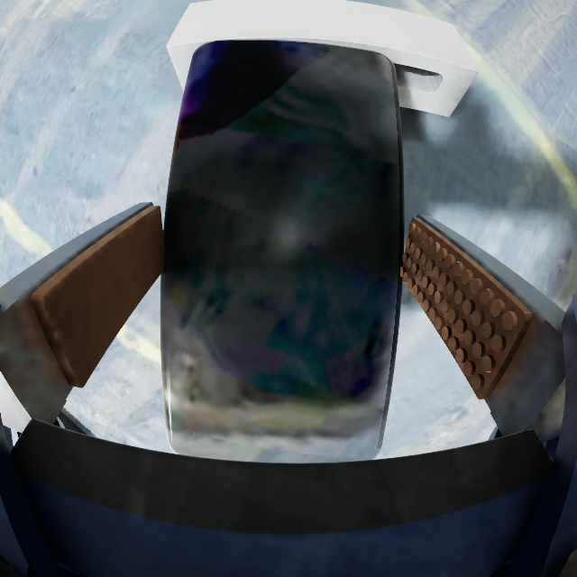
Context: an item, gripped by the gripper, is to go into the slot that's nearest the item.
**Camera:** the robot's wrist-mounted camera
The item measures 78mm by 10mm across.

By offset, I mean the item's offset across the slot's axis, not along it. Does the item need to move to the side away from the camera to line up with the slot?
Yes

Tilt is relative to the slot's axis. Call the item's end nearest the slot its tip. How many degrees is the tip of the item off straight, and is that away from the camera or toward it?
12.3°, toward the camera

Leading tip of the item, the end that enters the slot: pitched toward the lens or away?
Toward the lens

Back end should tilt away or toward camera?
toward

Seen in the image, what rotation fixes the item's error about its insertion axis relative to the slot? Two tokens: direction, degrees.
anticlockwise 2.3

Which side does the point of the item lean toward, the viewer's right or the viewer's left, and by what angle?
The viewer's right, 2.6°

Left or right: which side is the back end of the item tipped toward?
Left

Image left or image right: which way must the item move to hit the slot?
Image right
